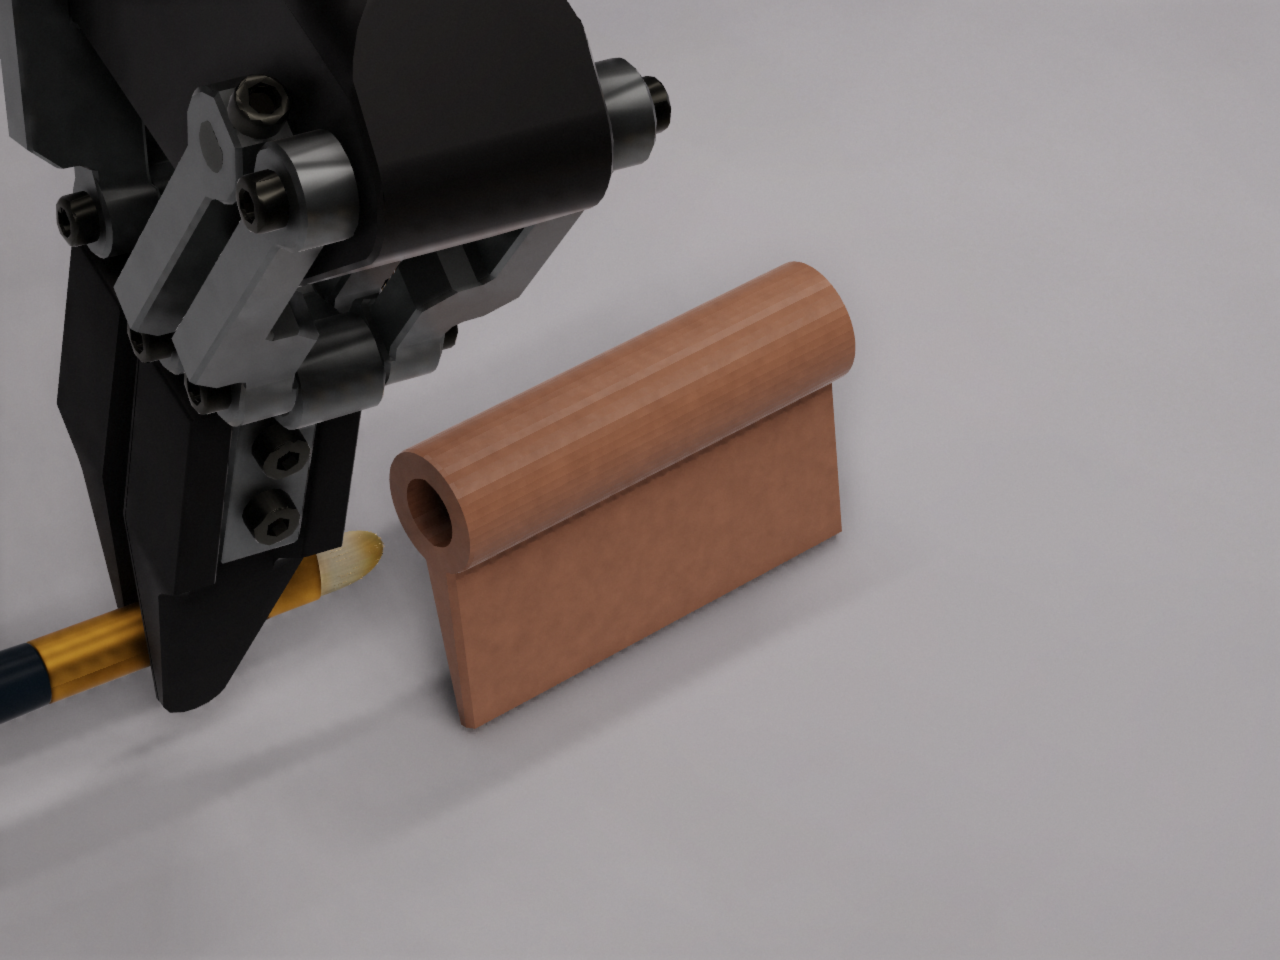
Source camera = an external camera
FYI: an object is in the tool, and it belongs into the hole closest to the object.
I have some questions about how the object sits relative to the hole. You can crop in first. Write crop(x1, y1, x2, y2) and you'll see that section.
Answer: crop(240, 400, 450, 610)
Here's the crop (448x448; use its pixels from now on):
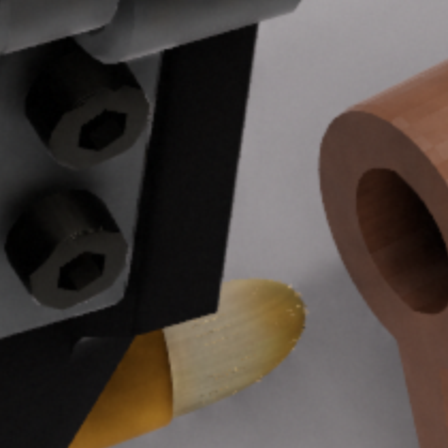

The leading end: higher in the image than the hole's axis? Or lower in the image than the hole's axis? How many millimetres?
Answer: Lower, 1 mm

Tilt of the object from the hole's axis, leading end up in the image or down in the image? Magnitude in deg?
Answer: Down, 5.9°

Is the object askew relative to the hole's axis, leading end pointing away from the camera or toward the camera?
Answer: Toward

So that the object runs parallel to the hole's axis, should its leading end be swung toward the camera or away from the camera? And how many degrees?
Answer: Away, 4.9°

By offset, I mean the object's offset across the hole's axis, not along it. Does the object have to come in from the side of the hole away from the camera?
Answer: Yes

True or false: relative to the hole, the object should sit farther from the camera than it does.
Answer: False
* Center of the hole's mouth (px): (404, 241)
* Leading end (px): (308, 307)
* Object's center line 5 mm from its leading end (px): (227, 337)
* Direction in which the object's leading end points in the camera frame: [0.85, -0.32, 0.43]
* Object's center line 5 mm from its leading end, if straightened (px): (234, 345)
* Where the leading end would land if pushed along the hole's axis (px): (345, 289)
